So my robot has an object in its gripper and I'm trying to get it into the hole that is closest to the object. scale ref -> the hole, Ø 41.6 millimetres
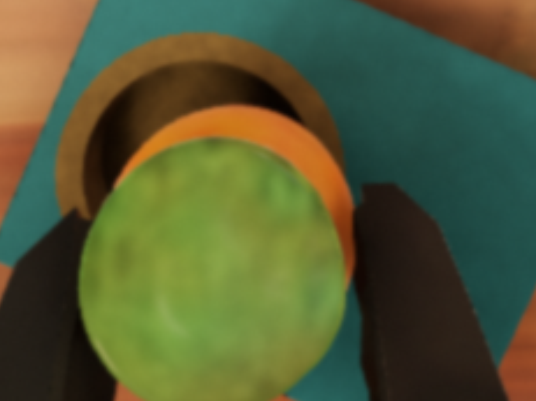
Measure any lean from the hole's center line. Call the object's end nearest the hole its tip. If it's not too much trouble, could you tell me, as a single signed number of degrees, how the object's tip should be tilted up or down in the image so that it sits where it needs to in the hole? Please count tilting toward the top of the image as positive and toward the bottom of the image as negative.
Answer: +6°
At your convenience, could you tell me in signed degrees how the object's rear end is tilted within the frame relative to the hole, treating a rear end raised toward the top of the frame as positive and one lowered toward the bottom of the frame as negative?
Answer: +6°
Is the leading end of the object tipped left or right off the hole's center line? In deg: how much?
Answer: 0°
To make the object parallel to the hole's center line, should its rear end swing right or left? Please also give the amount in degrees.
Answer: 0°
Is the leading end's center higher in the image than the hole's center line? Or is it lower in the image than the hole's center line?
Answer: lower
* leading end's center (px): (238, 216)
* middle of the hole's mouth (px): (199, 177)
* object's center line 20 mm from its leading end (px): (228, 240)
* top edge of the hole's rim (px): (198, 59)
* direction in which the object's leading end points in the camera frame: [0.07, 0.08, 0.99]
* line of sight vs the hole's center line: 14°
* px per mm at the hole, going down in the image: 5.6
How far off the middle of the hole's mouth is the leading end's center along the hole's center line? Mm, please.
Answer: Can't tell exactly from nearly end-on: about 6 to 22 mm. A side view would settle it.
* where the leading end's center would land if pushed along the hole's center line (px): (241, 203)
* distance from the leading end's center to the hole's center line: 8.7 mm
